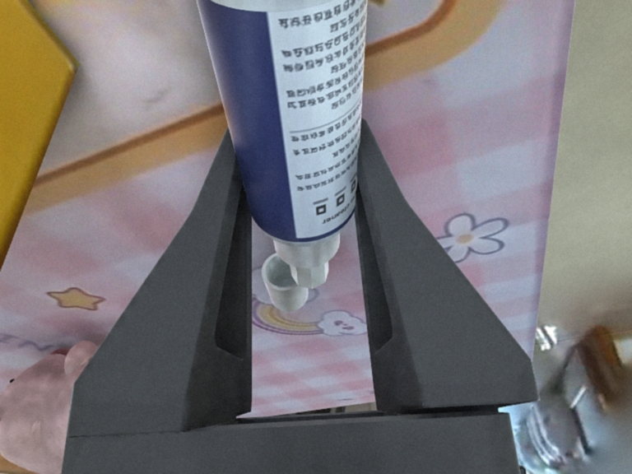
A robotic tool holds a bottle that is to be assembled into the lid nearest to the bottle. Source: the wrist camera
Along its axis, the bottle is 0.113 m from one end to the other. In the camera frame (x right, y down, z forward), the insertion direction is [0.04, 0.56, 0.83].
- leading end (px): [310, 272]
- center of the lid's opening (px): [284, 270]
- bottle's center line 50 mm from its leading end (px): [301, 182]
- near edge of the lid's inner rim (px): [286, 286]
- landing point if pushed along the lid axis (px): [311, 286]
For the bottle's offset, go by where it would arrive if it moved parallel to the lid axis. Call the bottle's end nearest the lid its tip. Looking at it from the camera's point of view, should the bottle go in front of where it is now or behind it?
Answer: behind
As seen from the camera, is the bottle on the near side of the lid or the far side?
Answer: near
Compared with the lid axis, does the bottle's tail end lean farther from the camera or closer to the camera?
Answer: farther
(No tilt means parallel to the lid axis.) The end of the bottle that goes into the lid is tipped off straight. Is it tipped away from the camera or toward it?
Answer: toward
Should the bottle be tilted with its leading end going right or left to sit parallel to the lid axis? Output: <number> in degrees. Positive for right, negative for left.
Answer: 0.5
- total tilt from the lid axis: 1.6°
